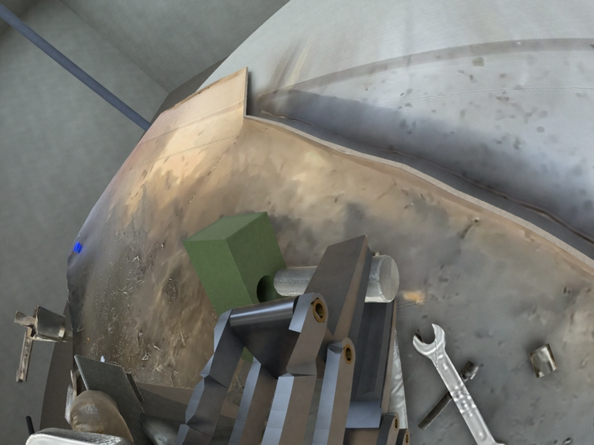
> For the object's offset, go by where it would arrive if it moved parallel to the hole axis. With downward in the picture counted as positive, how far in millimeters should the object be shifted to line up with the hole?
+6.1 mm
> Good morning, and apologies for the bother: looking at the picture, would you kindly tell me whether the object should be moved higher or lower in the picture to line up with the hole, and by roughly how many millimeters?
Lower, by 6.1 mm
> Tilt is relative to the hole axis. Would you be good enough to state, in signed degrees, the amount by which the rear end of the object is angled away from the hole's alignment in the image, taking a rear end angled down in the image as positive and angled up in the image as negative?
-3°
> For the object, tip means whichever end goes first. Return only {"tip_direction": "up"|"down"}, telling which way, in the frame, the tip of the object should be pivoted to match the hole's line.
{"tip_direction": "up"}
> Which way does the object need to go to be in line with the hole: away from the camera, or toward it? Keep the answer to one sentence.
It needs to go toward the camera.
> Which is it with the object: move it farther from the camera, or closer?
Move it closer to the camera, 11.0 mm.
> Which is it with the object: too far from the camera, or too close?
Too far from the camera, 11.0 mm.
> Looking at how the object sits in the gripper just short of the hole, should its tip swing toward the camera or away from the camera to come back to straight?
Its tip should swing 10° toward the camera.
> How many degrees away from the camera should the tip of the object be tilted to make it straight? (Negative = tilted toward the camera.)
-10°
